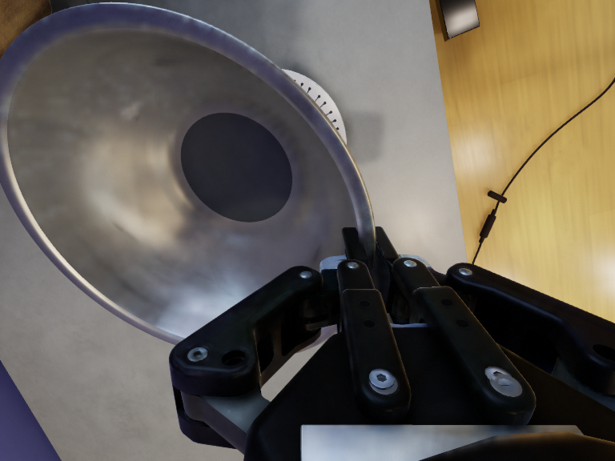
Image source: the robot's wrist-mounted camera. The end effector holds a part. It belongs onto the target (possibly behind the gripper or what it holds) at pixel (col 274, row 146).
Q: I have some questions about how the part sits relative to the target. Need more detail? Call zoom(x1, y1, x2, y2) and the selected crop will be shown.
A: zoom(130, 0, 450, 320)
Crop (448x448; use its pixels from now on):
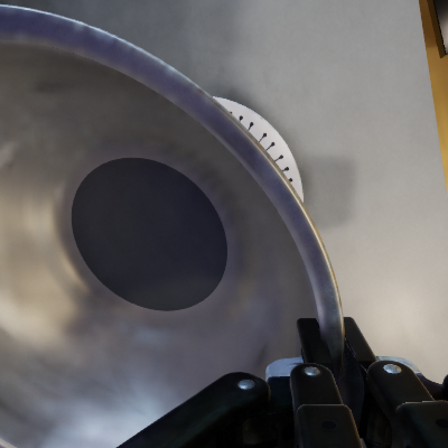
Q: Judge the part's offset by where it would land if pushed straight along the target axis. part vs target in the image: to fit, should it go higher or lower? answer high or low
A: high
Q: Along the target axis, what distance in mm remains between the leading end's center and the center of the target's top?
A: Hard to tell when looking along the axis: probably 2 to 29 mm. A side view would settle it.
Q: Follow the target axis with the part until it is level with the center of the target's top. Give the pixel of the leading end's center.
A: (159, 235)
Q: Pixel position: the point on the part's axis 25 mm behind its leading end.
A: (127, 265)
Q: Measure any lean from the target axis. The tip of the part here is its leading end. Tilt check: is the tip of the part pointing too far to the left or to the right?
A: right
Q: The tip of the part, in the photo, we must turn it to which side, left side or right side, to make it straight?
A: left
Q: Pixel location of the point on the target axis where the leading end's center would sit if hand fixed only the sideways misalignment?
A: (195, 208)
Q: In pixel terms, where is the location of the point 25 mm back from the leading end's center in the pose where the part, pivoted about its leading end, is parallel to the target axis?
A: (133, 248)
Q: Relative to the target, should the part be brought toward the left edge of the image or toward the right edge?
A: It should be brought toward the right edge.
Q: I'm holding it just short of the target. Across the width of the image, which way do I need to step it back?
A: To the right.
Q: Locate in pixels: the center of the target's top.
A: (202, 205)
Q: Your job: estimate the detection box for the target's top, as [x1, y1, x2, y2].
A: [103, 95, 302, 302]
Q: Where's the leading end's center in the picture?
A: (148, 241)
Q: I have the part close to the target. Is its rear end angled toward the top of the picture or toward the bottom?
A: Bottom
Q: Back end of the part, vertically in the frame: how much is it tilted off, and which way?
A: 18°, down
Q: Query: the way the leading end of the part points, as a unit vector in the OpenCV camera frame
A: [0.22, -0.57, 0.79]
